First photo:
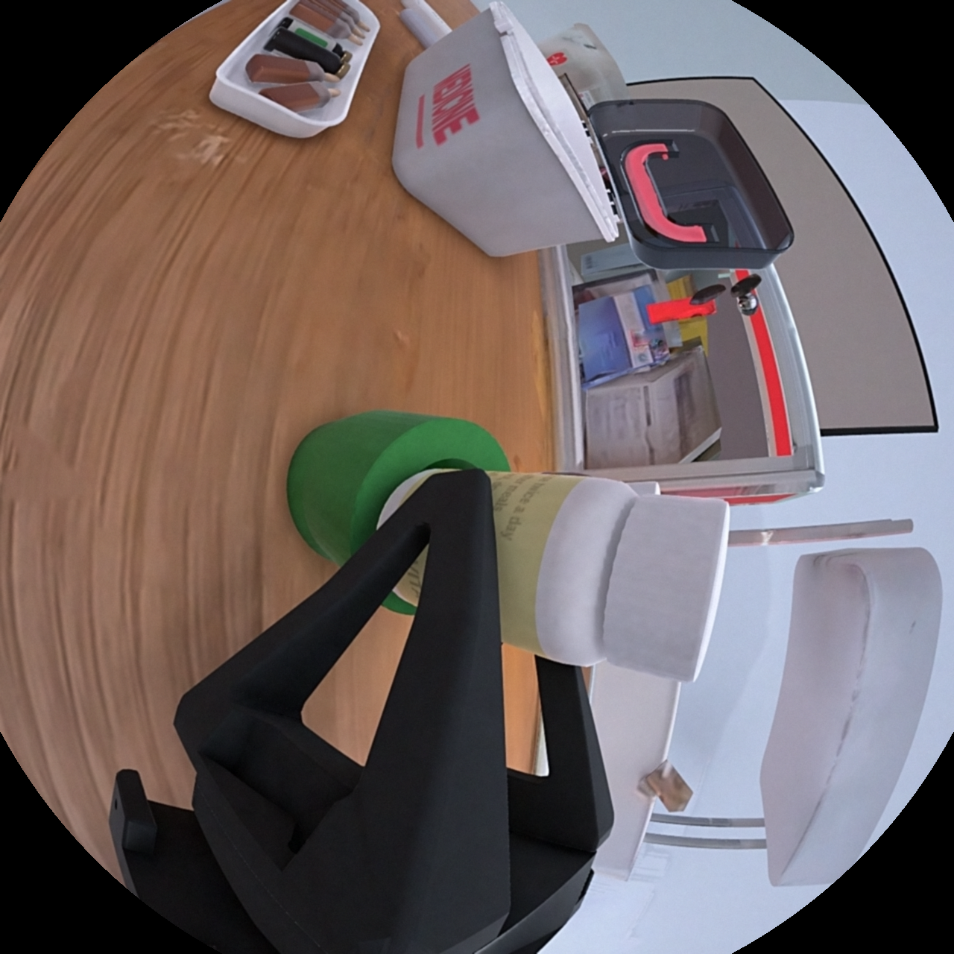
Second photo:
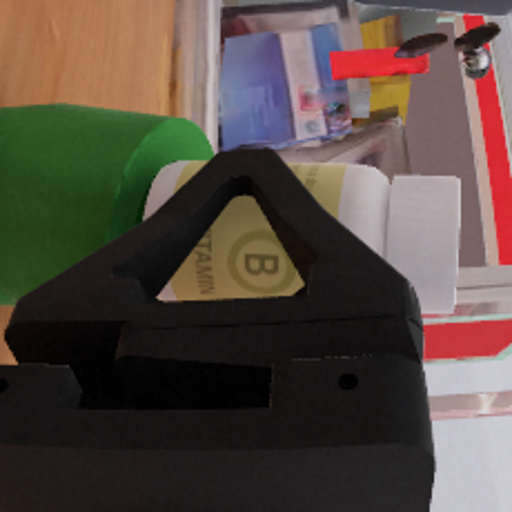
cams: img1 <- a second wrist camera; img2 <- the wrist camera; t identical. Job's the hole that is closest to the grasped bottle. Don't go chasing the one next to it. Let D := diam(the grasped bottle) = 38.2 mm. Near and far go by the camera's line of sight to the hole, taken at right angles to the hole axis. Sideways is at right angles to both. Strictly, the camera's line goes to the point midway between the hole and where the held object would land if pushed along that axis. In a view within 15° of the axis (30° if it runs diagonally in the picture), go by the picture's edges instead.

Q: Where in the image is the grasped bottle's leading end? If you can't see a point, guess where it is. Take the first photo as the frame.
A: (426, 536)

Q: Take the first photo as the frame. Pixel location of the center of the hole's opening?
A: (446, 523)

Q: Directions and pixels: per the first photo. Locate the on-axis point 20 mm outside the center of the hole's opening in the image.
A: (492, 544)

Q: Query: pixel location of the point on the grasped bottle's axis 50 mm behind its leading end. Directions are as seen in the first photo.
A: (594, 572)

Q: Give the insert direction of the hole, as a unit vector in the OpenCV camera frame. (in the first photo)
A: [-0.68, -0.20, 0.70]

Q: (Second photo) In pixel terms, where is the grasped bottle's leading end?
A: (165, 232)

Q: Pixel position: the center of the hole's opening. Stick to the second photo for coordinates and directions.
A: (170, 231)

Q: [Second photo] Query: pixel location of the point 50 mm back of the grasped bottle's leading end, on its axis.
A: (355, 241)

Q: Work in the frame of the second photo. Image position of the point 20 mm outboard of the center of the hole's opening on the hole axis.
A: (235, 245)

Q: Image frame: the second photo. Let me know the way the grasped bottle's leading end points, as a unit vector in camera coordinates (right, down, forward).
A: [-0.94, -0.02, 0.33]

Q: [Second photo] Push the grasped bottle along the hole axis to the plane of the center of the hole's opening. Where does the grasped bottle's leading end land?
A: (152, 229)

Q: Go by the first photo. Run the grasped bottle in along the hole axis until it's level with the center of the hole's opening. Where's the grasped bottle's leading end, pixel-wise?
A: (418, 531)

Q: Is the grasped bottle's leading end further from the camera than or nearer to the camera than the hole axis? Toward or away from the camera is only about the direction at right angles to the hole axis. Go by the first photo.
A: nearer

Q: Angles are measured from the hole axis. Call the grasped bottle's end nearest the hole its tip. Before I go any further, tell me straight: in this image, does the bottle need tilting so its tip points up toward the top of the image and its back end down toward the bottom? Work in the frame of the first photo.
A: Yes

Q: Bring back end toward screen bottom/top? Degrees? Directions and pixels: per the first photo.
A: Toward screen bottom, 10°
